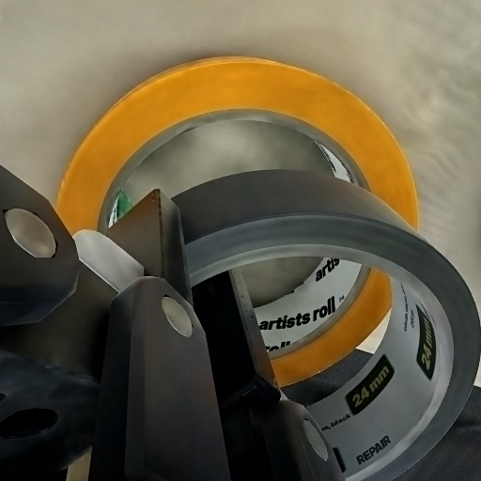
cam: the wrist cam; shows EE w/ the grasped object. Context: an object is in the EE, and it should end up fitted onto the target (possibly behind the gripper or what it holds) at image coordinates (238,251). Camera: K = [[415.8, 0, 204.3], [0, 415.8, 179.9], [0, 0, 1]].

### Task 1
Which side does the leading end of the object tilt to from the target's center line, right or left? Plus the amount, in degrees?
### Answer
1 deg left

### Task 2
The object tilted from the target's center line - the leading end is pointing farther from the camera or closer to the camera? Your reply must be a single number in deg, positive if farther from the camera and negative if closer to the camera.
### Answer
-5

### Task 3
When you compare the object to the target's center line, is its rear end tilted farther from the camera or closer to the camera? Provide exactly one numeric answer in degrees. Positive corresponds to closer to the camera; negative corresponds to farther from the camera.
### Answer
-5

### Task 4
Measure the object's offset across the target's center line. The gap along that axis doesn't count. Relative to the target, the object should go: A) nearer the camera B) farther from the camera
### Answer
A

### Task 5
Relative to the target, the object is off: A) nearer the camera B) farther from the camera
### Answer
B

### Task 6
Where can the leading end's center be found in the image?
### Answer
[261, 323]

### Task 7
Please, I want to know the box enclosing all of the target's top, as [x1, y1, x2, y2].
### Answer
[51, 61, 420, 393]

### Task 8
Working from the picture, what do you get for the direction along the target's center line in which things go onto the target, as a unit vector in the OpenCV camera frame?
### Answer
[-0.04, -0.32, 0.95]

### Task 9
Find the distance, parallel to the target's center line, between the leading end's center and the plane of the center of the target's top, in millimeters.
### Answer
9.3 mm

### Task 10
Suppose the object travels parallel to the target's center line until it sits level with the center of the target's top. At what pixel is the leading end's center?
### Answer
[256, 303]
